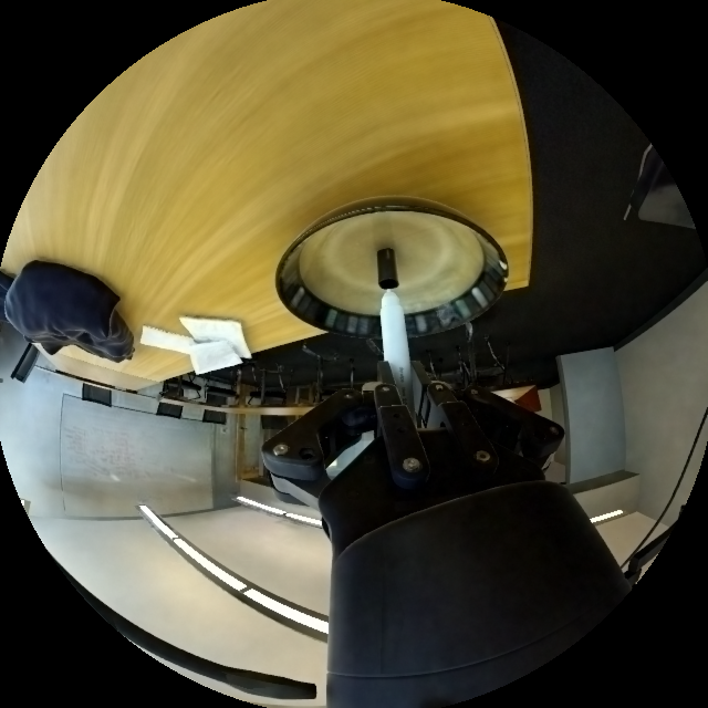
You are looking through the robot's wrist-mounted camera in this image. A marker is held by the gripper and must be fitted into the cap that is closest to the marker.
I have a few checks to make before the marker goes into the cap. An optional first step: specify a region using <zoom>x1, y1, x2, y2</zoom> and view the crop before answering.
<zoom>340, 220, 460, 340</zoom>
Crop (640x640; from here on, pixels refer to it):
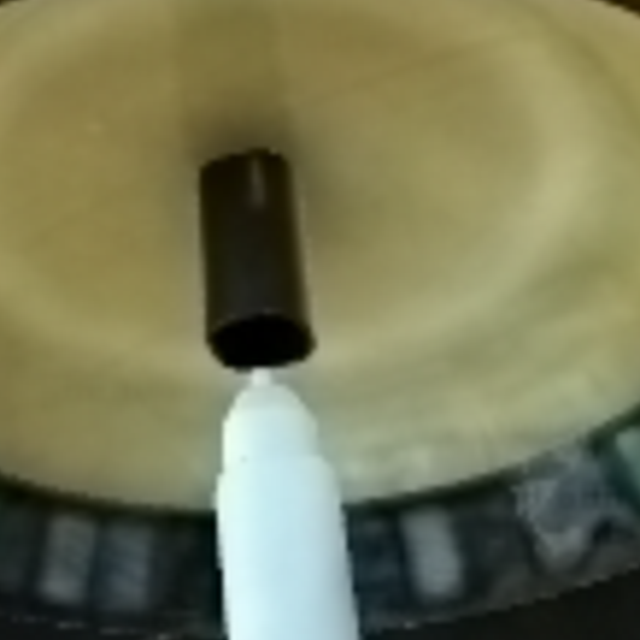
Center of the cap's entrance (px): (260, 342)
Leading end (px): (260, 372)
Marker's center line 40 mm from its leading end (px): (286, 575)
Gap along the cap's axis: 8.4 mm
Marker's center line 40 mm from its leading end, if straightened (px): (275, 602)
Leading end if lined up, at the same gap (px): (263, 385)
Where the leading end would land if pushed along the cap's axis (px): (257, 328)
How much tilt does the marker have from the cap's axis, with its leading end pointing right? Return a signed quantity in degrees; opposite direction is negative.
-2
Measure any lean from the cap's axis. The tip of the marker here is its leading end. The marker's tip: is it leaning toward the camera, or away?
away
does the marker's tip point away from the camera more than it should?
yes
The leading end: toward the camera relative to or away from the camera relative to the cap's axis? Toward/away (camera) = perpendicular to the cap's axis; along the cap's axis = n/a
Toward
